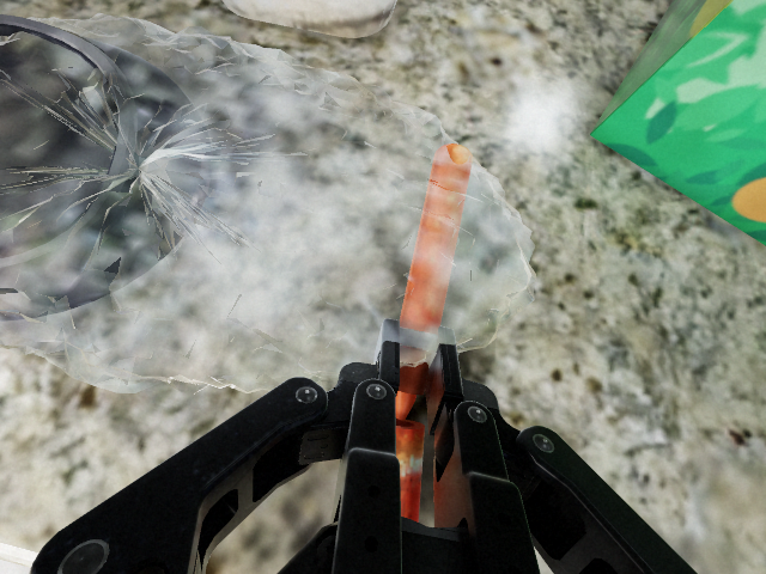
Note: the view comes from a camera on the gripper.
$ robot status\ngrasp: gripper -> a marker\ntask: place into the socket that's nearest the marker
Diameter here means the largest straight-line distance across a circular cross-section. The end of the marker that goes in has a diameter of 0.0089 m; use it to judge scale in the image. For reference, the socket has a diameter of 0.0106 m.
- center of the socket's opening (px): [401, 423]
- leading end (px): [400, 418]
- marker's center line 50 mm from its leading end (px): [424, 297]
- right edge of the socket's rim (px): [414, 424]
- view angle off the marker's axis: 76.1°
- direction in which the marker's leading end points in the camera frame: [-0.21, 0.97, -0.11]
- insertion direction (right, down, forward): [-0.08, 0.98, -0.20]
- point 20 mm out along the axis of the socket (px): [404, 371]
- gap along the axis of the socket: 1.6 mm
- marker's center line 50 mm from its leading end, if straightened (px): [408, 296]
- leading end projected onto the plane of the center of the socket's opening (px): [399, 422]
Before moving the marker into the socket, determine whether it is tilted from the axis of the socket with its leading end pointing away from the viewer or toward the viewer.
away
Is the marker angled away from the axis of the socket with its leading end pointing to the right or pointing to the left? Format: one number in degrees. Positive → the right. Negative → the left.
-7.8
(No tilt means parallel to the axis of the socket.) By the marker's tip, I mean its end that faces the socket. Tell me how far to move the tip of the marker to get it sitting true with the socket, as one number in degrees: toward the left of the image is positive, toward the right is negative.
-7.8°
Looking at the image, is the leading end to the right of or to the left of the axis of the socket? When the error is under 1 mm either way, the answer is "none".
none
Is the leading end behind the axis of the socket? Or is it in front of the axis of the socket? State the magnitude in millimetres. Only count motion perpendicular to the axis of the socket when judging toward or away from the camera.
Hard to tell from this view: probably between 4.0 mm in front and 7.0 mm behind. A closer look or another angle would help.
